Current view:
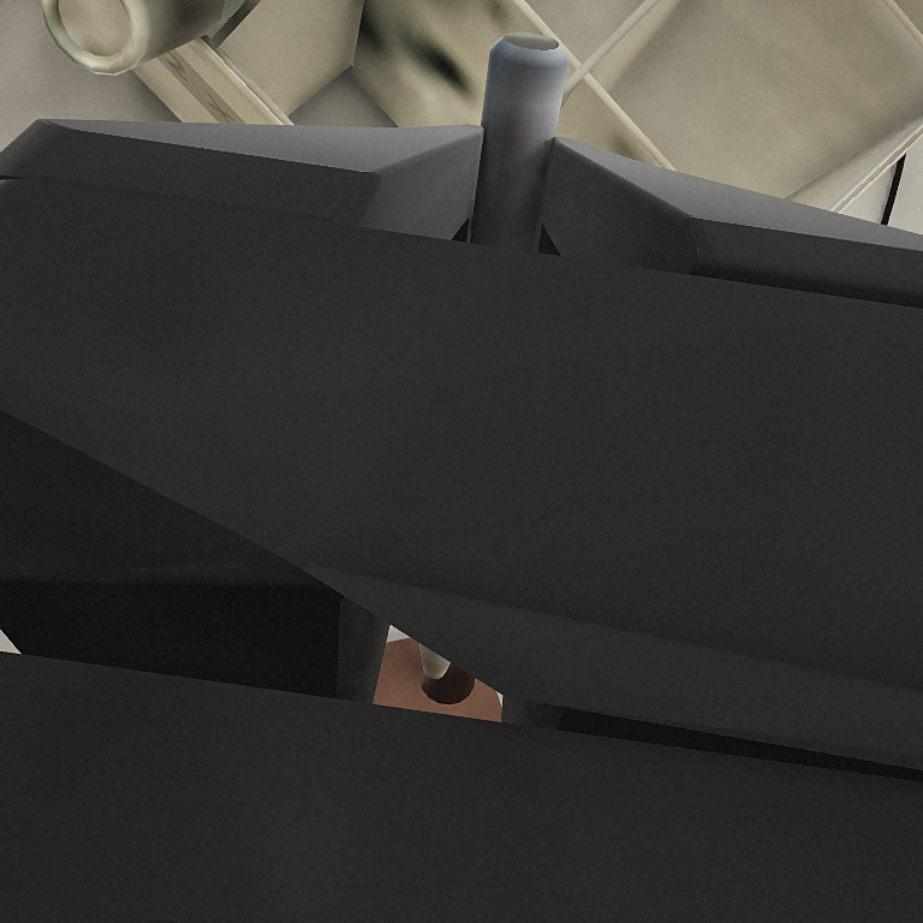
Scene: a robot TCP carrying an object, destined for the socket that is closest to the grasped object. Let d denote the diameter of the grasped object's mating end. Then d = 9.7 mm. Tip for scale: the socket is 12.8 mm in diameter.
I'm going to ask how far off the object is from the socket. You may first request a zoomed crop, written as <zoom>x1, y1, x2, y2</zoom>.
<zoom>350, 620, 500, 770</zoom>
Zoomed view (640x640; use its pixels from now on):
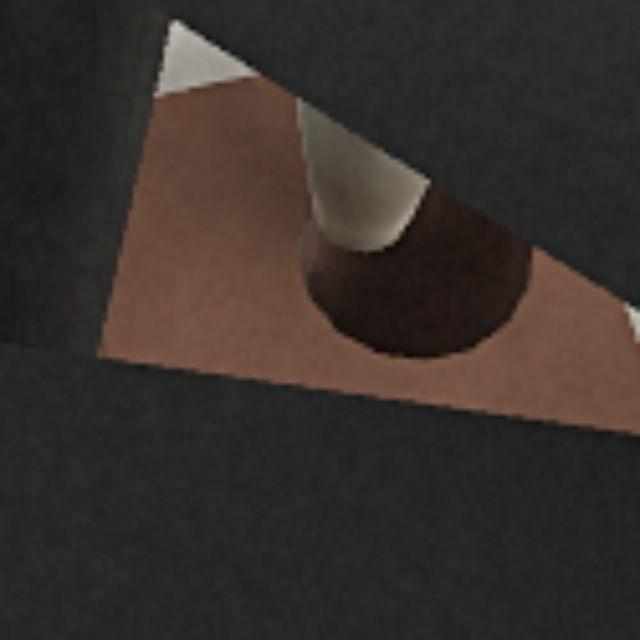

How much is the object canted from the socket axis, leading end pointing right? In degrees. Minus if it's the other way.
0

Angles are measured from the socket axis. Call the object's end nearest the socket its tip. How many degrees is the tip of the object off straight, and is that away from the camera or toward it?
5°, toward the camera

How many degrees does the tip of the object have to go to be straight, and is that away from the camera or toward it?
5°, away from the camera
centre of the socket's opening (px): (415, 249)
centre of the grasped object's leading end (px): (361, 211)
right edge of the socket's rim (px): (533, 269)
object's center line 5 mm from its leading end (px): (369, 157)
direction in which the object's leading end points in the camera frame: [-0.11, 0.73, 0.67]
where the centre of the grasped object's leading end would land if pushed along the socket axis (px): (357, 239)
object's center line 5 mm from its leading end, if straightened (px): (368, 165)
